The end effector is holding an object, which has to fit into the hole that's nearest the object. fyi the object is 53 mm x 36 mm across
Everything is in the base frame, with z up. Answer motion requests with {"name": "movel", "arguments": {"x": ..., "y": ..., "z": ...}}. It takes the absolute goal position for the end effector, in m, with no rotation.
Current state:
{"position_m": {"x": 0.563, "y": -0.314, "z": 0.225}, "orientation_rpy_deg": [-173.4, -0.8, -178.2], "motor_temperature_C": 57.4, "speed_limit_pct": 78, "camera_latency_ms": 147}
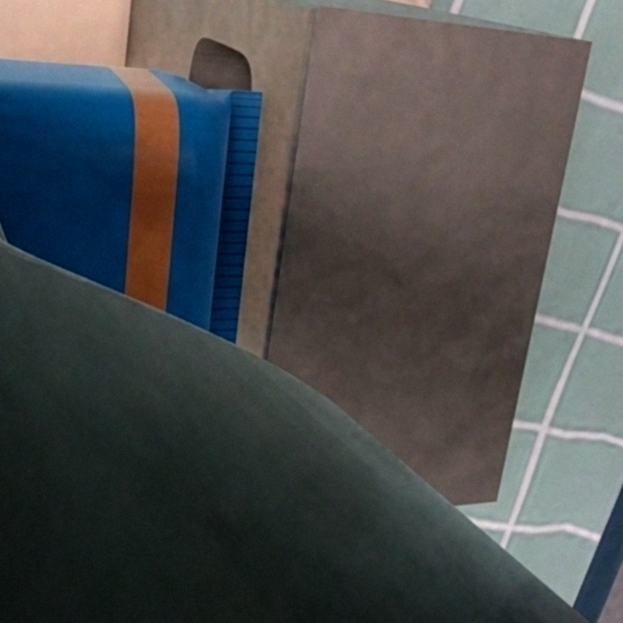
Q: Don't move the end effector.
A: {"name": "movel", "arguments": {"x": 0.563, "y": -0.314, "z": 0.225}}
